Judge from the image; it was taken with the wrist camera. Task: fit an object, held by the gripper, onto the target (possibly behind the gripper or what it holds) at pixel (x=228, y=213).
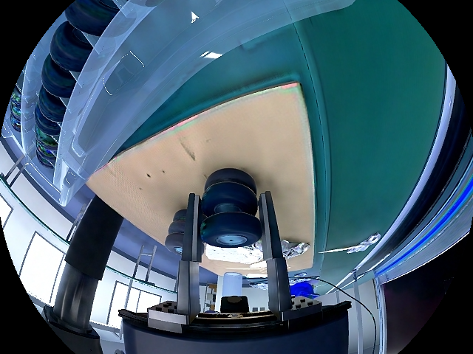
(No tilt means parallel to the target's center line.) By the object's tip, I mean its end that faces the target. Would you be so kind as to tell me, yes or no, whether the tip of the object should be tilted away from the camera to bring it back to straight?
Yes
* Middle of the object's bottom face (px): (230, 223)
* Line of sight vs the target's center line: 58 degrees
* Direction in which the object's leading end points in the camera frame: [-0.05, -0.76, 0.65]
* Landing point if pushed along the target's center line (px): (231, 215)
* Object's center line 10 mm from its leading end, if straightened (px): (229, 235)
